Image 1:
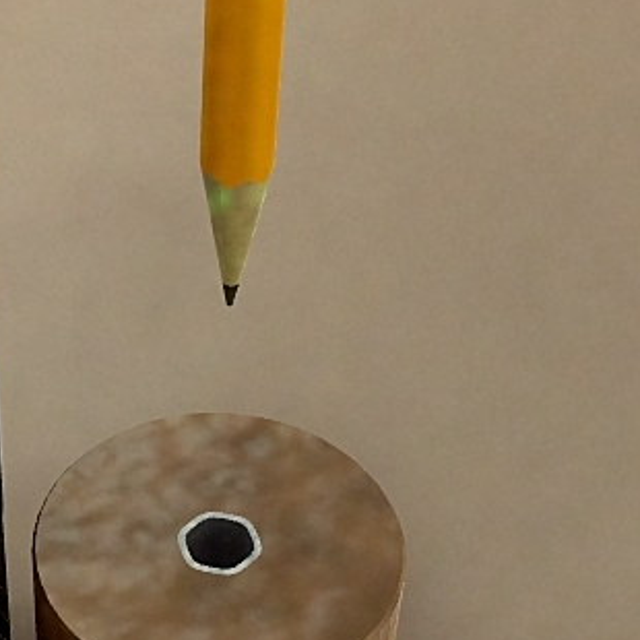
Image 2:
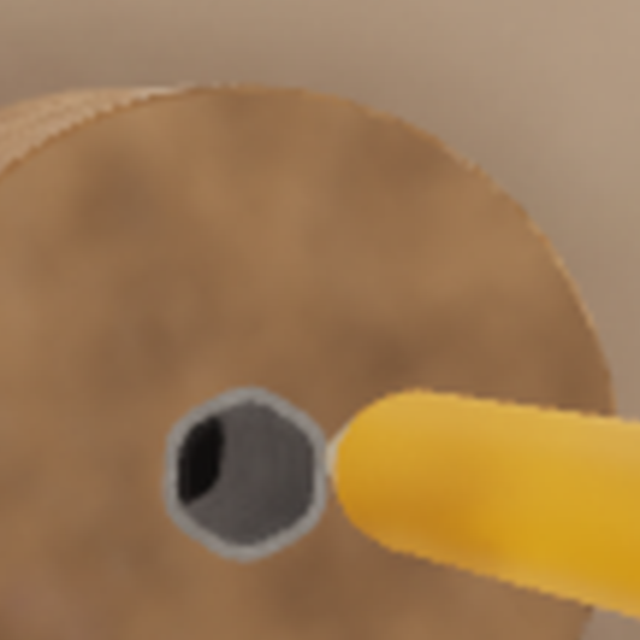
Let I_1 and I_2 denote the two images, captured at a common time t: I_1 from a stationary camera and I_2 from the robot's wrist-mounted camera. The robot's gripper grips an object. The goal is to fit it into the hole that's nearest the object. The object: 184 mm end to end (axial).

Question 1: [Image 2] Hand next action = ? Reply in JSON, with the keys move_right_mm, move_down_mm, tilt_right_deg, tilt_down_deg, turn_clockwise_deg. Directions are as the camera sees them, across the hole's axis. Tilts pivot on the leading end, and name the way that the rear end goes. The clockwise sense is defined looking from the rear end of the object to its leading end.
{"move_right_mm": 2.8, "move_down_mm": 3.2, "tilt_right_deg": 1, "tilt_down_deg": 1, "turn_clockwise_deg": 0}
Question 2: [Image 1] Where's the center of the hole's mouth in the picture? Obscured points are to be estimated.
(219, 542)
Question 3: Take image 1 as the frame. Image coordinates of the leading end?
(229, 305)
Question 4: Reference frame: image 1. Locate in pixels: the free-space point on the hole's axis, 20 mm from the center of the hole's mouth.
(225, 421)
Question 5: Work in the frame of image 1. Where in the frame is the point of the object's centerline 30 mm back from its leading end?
(242, 62)
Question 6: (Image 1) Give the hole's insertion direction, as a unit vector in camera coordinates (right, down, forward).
[-0.03, 0.68, 0.73]
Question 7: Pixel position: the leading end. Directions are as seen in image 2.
(328, 453)
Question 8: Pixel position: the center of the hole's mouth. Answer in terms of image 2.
(246, 474)
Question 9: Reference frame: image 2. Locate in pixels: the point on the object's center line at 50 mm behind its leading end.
(589, 508)
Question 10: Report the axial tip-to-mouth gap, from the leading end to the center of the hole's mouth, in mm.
33.1 mm
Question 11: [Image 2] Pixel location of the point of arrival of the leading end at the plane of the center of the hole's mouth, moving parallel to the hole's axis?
(196, 418)
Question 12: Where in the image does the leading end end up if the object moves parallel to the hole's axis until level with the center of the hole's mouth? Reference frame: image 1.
(218, 515)
